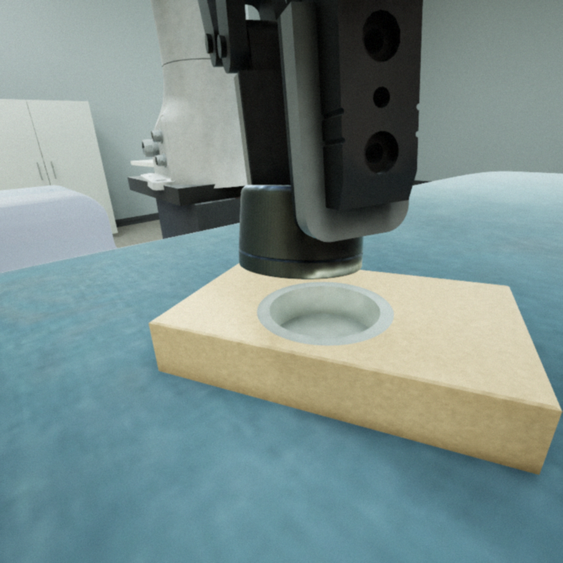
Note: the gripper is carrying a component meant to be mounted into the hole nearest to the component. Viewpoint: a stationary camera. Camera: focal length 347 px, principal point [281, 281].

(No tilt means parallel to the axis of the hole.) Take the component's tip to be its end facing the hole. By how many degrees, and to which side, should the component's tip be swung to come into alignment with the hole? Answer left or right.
2.4 degrees, right
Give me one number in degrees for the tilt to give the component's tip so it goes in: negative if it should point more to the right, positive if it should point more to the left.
-2.4°
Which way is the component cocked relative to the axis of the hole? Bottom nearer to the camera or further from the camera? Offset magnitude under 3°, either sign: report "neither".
nearer
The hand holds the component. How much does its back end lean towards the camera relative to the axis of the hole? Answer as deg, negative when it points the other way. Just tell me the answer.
-7.6
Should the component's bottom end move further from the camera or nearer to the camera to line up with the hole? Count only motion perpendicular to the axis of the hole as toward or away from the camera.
further
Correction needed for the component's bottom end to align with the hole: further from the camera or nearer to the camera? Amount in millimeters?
17.7 mm further
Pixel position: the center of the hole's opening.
[323, 308]
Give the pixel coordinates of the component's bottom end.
[299, 263]
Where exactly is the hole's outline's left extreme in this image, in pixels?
[269, 307]
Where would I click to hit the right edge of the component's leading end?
[361, 266]
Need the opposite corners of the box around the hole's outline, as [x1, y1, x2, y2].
[269, 286, 380, 337]
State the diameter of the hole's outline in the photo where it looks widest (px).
111
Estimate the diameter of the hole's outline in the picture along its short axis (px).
51
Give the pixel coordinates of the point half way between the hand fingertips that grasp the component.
[313, 194]
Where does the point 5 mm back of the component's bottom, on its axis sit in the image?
[300, 244]
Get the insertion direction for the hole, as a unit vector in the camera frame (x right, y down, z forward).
[0.04, 0.92, 0.39]
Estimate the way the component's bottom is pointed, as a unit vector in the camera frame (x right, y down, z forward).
[-0.02, 0.96, 0.27]
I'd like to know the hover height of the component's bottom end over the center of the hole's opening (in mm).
21.7
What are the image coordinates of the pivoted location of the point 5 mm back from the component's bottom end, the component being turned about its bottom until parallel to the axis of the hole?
[299, 244]
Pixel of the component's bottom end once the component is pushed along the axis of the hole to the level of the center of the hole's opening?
[301, 337]
